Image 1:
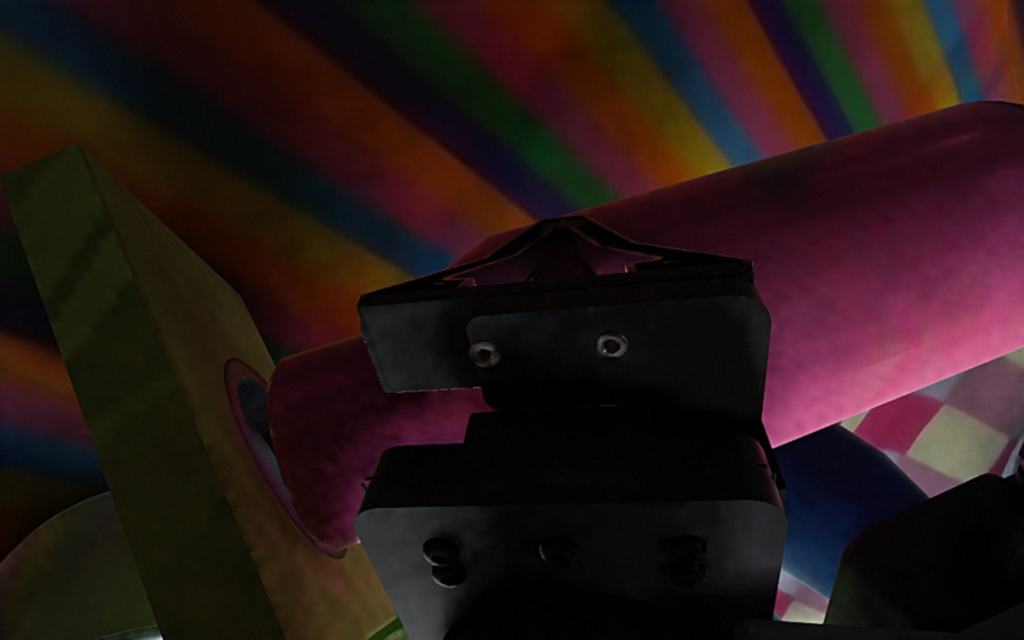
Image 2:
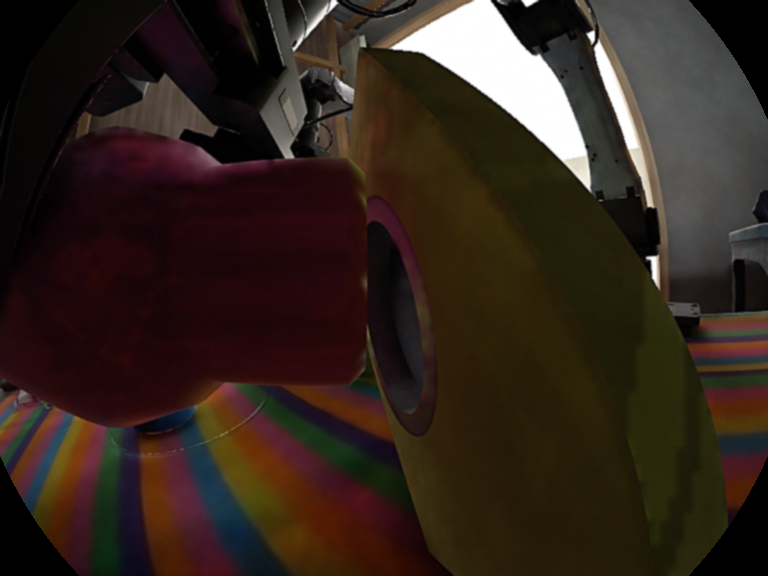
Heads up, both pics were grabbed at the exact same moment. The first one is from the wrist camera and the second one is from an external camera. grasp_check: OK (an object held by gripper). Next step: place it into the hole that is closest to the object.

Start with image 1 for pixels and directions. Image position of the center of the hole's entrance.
x=290, y=455
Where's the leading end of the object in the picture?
x=300, y=455
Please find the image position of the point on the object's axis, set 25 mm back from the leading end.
x=380, y=428
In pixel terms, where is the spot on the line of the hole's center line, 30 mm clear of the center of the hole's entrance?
x=371, y=409
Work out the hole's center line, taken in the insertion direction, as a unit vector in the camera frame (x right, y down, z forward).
[-0.85, 0.49, -0.20]
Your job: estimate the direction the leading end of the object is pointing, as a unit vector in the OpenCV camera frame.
[-0.94, 0.30, -0.18]
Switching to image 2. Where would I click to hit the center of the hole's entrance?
x=383, y=318
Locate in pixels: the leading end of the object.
x=362, y=271
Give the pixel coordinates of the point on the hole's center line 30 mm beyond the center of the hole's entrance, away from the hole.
x=288, y=335
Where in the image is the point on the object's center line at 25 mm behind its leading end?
x=271, y=272
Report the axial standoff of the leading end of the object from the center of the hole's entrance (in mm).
7
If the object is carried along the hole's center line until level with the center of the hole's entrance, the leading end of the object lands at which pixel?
x=385, y=268
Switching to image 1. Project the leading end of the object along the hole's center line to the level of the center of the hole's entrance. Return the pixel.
x=279, y=467
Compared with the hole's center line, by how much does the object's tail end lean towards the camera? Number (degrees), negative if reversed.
1
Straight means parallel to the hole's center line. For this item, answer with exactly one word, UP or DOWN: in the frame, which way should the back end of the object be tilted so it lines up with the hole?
UP
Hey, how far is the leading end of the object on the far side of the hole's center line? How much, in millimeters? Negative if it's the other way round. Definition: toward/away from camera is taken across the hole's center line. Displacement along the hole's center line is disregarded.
-19
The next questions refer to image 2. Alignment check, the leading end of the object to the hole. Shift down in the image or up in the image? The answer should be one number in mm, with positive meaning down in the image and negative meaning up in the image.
14
